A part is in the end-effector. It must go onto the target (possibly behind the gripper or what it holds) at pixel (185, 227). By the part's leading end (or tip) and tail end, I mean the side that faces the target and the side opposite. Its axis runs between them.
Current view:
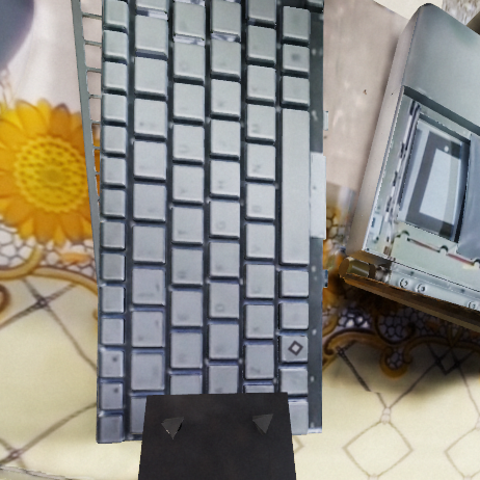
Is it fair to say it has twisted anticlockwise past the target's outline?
No

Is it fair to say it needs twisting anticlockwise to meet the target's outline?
Yes

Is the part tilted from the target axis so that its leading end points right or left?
Right

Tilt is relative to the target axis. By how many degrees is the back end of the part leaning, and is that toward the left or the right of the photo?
7°, toward the left.

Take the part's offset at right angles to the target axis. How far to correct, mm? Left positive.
14.7 mm

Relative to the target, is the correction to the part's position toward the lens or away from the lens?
Toward the lens

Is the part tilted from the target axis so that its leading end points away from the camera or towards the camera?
Towards
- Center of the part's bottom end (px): [220, 171]
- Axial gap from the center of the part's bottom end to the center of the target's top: 45.6 mm
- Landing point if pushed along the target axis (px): [210, 208]
